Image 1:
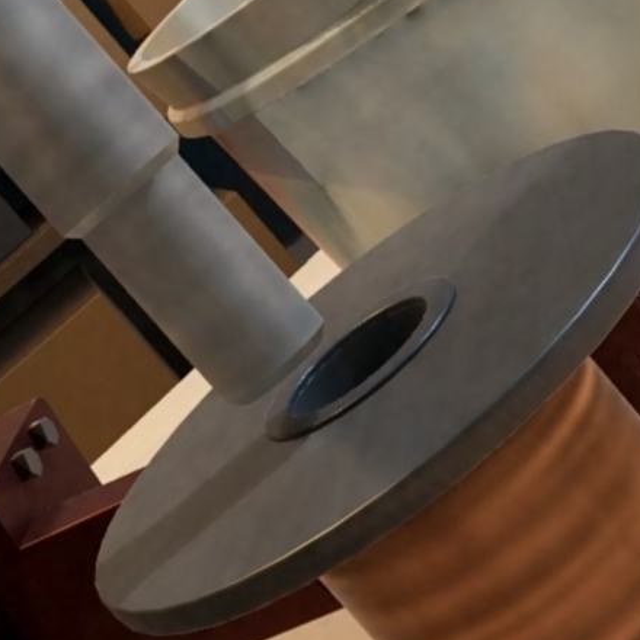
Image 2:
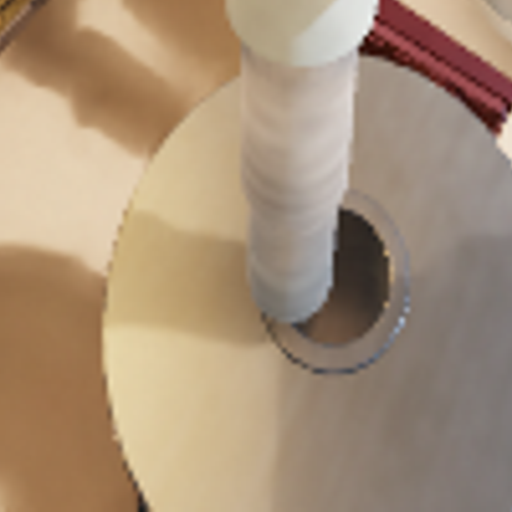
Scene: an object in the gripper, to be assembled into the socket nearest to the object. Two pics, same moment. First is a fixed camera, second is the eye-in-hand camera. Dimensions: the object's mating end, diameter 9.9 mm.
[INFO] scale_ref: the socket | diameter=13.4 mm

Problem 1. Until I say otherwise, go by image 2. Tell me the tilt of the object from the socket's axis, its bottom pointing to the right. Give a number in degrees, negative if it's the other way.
0
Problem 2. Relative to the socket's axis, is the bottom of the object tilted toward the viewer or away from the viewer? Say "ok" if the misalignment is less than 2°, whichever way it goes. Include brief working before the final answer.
If it were straight, the object would be seen about 21° from end-on
It's seen about 29° from end-on
Its top leans 29 - 21 = 8° away from the viewer, so its bottom points toward the viewer
So: Toward
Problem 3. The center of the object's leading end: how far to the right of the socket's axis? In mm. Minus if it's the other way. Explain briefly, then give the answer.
Bottom at x=289, y=277, socket at x=333, y=272
Gap along the axis ≈ 3.5 mm
Pushed straight in, it lands at x=289, y=291
Its miss has a component of 43.2 px to the left
Scale that way ≈ 8.22 px/mm
Offset = 43.2 / 8.22 = 5.3 mm
So: -5.3
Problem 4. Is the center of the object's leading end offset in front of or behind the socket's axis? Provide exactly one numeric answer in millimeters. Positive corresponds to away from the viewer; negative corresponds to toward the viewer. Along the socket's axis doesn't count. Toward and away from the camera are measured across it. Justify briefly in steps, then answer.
Image 2: bottom at x=289, y=277, socket at x=333, y=272
Image 1: bottom at x=283, y=371, socket at x=355, y=355
Let g be the gap along the axis, d the offset away from image 2's camera, and s the offset to the right in image 2
s ≈ -5.3 mm
In image 2 it looks -1.0 mm out along the axis: 0.37 g + 0.93 d + 0.05 s = -1.0
In image 1 it looks 2.7 mm out along the axis: 0.96 g + 0.27 d + 0.03 s = 2.7
Solving: g = 3.6 mm, d = -2.2 mm
So: -2.2
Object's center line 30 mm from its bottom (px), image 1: x=26, y=80
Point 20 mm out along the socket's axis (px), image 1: x=191, y=165
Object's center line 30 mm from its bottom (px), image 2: x=297, y=101
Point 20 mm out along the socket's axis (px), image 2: x=340, y=186
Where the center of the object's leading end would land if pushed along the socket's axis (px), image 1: x=312, y=404
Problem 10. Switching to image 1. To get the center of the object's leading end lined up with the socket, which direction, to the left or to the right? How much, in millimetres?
Right, 5.0 mm
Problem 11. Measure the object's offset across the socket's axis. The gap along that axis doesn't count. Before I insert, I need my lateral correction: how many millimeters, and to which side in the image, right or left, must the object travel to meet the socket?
5.0 mm, right
